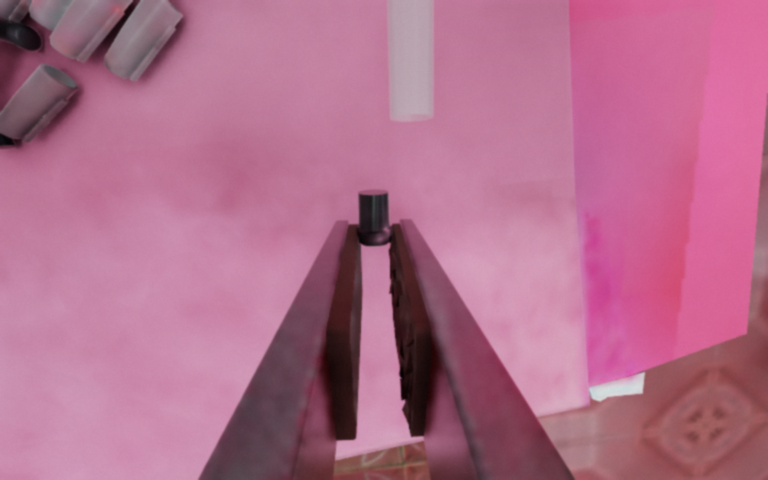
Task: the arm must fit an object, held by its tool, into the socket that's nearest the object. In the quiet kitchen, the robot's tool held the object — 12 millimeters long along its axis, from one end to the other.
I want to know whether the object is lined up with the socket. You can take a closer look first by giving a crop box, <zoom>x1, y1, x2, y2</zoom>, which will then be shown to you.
<zoom>230, 80, 420, 270</zoom>
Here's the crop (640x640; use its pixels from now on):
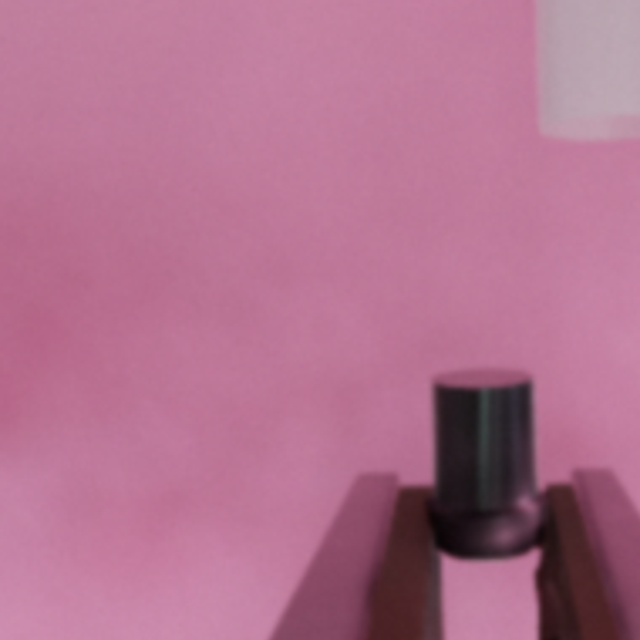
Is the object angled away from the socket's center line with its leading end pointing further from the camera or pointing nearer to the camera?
Nearer
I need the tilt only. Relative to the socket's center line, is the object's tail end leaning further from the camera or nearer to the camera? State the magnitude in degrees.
Further, 6.3°
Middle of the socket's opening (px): [611, 127]
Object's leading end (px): [482, 377]
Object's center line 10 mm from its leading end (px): [487, 518]
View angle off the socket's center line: 81.0°
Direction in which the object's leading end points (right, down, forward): [-0.02, -0.94, -0.34]
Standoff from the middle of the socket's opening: 15.8 mm
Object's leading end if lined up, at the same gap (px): [614, 370]
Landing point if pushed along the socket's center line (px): [471, 127]
